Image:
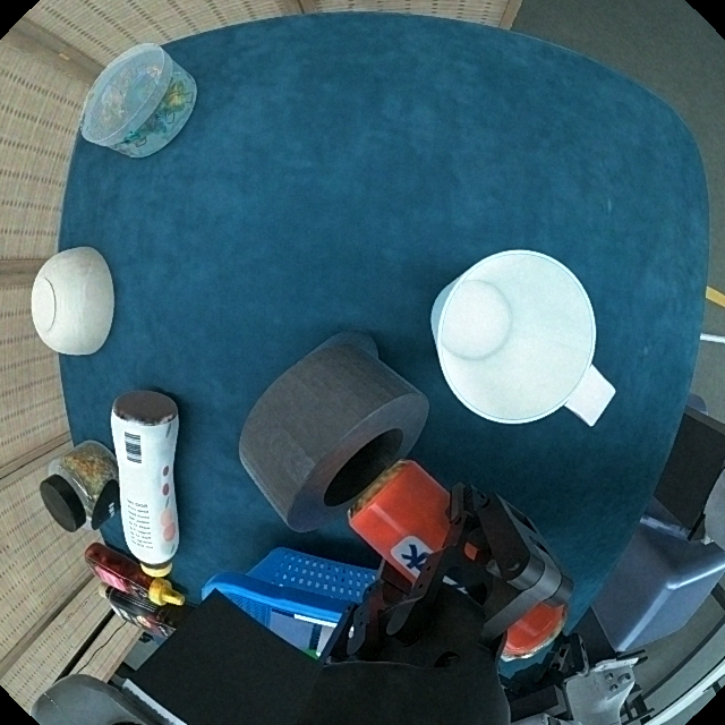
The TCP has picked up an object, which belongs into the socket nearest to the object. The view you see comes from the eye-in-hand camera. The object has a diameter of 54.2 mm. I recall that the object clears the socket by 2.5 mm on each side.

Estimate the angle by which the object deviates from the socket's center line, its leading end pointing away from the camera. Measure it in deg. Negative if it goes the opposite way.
-13
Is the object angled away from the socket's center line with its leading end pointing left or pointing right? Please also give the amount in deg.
0 degrees
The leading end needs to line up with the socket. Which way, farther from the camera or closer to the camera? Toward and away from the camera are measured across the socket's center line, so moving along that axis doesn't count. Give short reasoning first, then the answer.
Leading end at [374, 485], socket at [365, 469]
Gap along the axis ≈ 5.1 mm
Pushed straight in, it lands at [368, 480]
Its miss has a component of 9.4 px farther from the camera
Scale that way ≈ 0.49 px/mm
Offset = 9.4 / 0.49 = 19.2 mm
=> Closer
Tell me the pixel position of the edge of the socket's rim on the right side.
[402, 432]
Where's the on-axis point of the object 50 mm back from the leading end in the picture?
[434, 541]
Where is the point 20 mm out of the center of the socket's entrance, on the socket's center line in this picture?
[391, 494]
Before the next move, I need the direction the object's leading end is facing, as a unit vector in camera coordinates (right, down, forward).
[-0.70, -0.64, 0.30]
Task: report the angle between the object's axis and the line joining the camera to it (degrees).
88 degrees
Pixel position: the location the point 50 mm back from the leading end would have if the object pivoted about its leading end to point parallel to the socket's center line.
[435, 542]
